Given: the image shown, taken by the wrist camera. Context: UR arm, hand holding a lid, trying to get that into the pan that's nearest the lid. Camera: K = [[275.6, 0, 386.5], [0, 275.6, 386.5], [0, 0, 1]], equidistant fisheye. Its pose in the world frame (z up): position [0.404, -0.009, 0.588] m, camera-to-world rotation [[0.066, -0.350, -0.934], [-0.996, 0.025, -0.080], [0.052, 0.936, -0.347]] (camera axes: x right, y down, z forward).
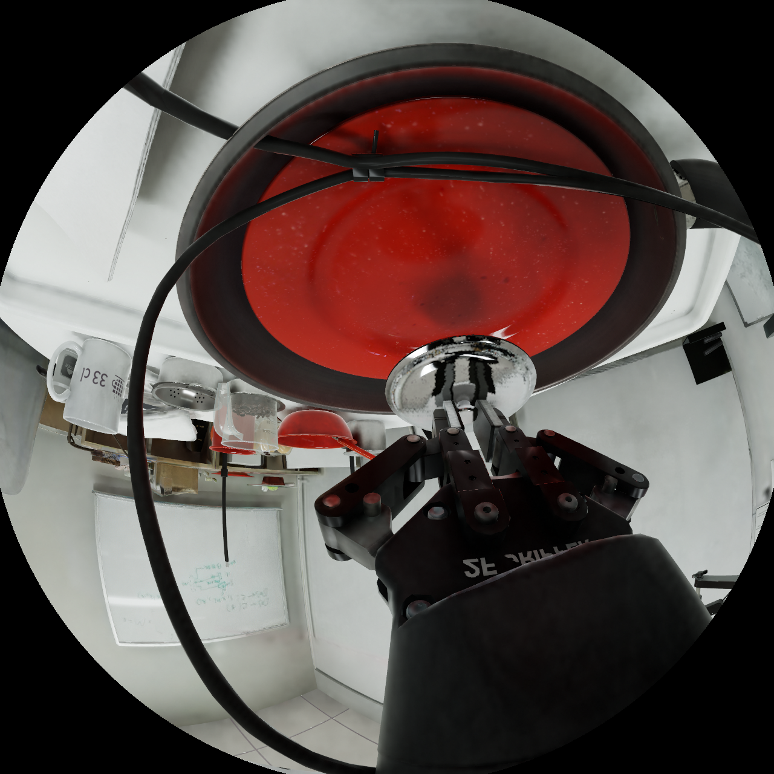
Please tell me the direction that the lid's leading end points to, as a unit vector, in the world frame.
[-0.30, -0.12, -0.95]

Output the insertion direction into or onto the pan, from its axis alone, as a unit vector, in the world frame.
[0.00, 0.00, -1.00]

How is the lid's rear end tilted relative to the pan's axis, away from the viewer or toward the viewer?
Toward

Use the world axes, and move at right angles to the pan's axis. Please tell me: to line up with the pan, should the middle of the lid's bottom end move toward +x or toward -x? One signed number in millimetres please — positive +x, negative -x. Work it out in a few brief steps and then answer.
Move to the right ≈ -2.2 mm, along [0.36, -0.93, 0.00]
Move away from the viewer ≈ -11.6 mm, along [-0.93, -0.36, 0.00]
x: -2.2 × 0.36 + -11.6 × -0.93 = 10.0 mm
Answer: +10.0

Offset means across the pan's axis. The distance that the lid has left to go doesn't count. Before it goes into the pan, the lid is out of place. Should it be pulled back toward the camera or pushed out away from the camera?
Pulled back

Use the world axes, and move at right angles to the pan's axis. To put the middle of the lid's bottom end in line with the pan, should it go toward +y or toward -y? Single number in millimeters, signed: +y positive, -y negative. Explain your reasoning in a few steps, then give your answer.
Move to the right ≈ -2.2 mm, along [0.36, -0.93, 0.00]
Move away from the viewer ≈ -11.6 mm, along [-0.93, -0.36, 0.00]
y: -2.2 × -0.93 + -11.6 × -0.36 = 6.2 mm
Answer: +6.2

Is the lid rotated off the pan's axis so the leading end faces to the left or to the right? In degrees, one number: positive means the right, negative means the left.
0
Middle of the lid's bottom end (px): (462, 392)
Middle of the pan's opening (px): (451, 350)
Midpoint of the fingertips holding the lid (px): (462, 415)
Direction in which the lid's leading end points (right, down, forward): [0.05, -0.78, 0.62]
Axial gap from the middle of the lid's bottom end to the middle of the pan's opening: 24.7 mm
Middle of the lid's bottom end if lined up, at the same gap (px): (457, 387)
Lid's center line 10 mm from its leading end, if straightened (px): (464, 408)
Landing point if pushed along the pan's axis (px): (456, 357)
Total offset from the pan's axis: 11.8 mm
